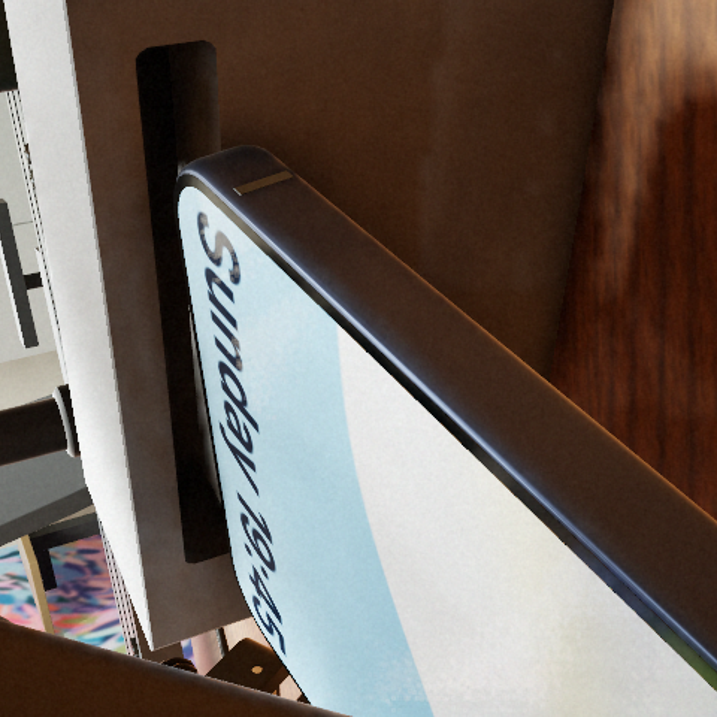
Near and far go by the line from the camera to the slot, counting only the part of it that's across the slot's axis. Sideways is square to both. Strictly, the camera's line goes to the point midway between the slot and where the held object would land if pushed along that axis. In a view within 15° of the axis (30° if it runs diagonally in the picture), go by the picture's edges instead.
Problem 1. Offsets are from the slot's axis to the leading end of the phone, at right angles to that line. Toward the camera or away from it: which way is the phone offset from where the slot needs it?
Away

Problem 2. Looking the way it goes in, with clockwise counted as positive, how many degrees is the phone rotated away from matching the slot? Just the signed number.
-5

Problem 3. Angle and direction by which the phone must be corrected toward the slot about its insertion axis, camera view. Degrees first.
5° clockwise

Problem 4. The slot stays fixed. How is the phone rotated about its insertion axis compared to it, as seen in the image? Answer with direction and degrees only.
counterclockwise 5 degrees

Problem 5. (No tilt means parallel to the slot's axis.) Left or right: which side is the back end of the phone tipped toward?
Right

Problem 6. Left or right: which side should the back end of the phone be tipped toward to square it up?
Left

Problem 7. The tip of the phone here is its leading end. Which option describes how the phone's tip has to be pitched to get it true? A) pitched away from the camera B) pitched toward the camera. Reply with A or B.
A
